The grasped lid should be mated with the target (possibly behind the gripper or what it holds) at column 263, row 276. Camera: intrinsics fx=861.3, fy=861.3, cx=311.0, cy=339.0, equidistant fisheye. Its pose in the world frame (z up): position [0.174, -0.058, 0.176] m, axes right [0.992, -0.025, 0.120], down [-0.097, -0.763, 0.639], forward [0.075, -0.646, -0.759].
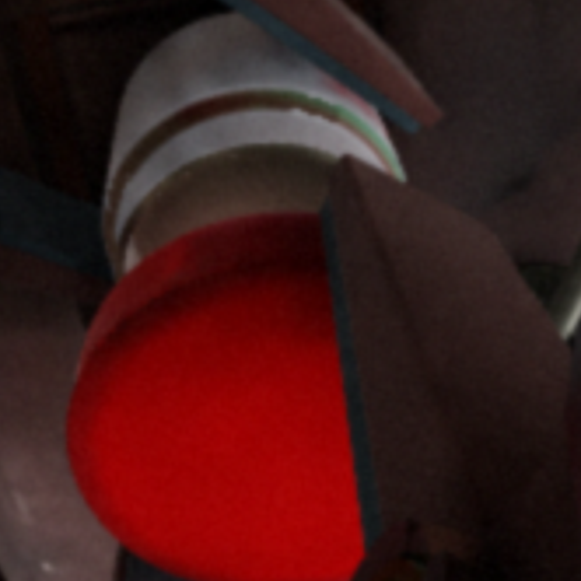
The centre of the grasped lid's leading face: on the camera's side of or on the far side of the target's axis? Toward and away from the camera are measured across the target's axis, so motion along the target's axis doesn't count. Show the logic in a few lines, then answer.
Leading end at (284, 396), target at (263, 276)
Gap along the axis ≈ 34.2 mm
Pushed straight on, it lands at (264, 254)
Its miss has a component of 21.1 px towards the camera
Scale that way ≈ 4.85 px/mm
Offset = 21.1 / 4.85 = 4.4 mm
Answer: Camera's side

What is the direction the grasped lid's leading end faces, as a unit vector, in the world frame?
[0.05, -0.11, -0.99]

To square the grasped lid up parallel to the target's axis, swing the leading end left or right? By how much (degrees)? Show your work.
Leading end at (284, 396)
10 mm back along its center line: (288, 444)
If it were straight, that would be at (292, 450)
The difference has a component of 3.5 px left
At about 7.86 px/mm, that's 3.5 / 7.86 = 0.4 mm
Its back end leans asin(0.4 / 10) = 2° that way, so its leading end points right
Answer: Left, 2 degrees

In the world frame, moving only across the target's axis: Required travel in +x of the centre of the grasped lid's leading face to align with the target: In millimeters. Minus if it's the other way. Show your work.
Move right ≈ -0.7 mm, along [1.00, 0.05, 0.00]
Move away from the camera ≈ 4.3 mm, along [0.05, -1.00, 0.00]
x: -0.7 × 1.0 + 4.3 × 0.05 = -0.5 mm
Answer: -0.5

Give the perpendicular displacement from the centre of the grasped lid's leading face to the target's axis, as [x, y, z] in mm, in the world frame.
[-0.4, -4.4, 0.0]

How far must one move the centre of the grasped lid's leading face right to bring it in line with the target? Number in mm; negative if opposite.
-0.7

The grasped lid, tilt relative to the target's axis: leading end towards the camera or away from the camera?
Away

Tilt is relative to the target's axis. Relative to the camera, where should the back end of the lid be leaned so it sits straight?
Away from the camera

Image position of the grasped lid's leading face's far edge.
(303, 535)

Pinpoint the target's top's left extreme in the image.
(116, 296)

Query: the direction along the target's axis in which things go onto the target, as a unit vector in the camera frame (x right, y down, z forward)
[-0.12, -0.64, 0.76]
